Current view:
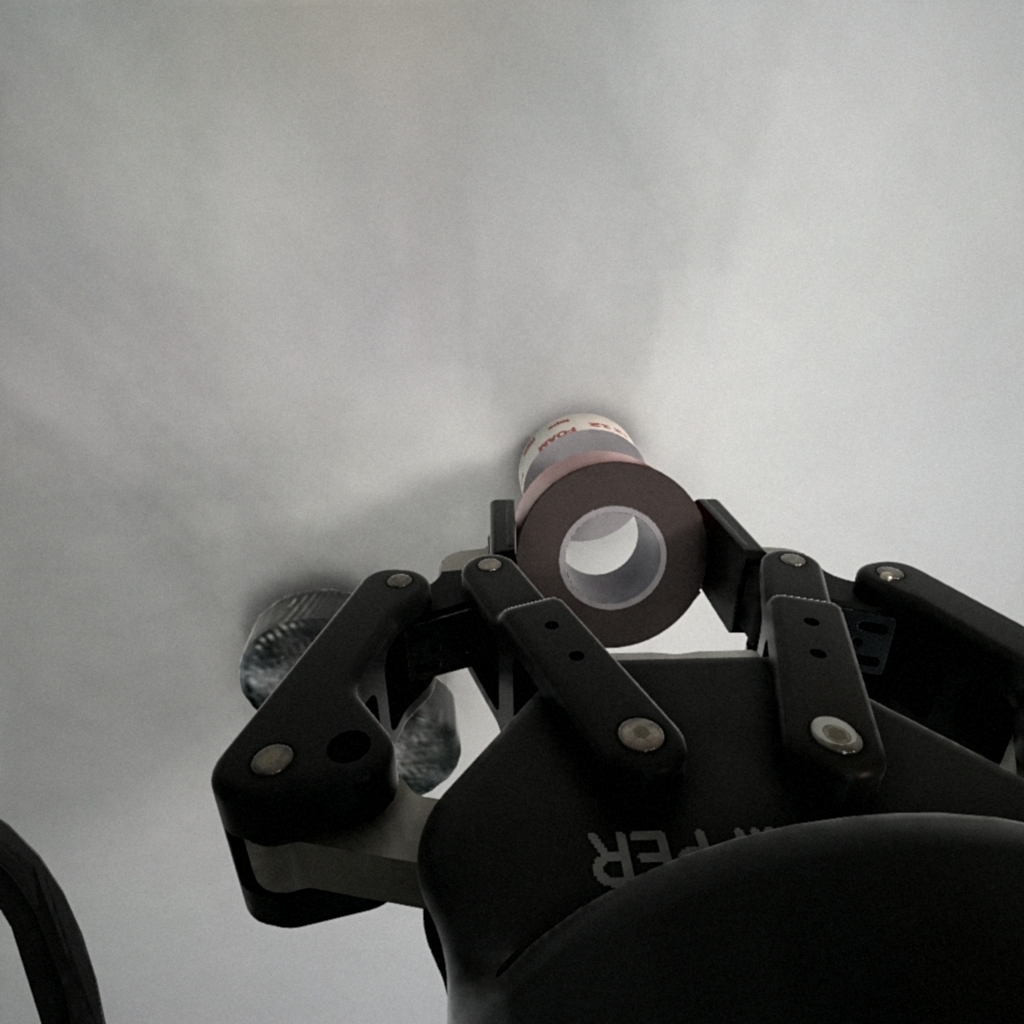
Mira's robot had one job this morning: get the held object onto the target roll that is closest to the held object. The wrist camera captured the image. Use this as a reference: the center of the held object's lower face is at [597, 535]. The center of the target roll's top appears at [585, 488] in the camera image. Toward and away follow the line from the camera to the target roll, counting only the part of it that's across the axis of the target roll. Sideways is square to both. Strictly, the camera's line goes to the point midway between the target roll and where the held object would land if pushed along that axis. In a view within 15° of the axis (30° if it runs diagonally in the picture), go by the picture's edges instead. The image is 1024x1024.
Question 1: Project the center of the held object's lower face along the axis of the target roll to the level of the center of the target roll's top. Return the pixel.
[576, 485]
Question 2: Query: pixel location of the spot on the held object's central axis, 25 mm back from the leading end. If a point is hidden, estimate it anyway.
[613, 558]
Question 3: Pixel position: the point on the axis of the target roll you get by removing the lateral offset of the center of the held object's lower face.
[608, 539]
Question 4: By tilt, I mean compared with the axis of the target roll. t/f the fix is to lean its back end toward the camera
false
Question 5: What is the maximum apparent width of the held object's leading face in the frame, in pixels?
170 px
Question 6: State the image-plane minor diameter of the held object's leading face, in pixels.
161 px
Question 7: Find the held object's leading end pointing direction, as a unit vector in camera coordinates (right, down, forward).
[-0.03, -0.21, 0.98]
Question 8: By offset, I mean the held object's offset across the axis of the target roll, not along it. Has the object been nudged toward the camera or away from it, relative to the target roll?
Toward it
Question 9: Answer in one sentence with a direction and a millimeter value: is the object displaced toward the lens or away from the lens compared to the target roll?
It is displaced 3 mm toward the lens.
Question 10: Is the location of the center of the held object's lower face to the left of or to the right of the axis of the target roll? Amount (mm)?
Left, 3 mm
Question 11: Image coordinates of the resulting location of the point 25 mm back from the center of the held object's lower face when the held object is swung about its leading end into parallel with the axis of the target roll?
[617, 583]
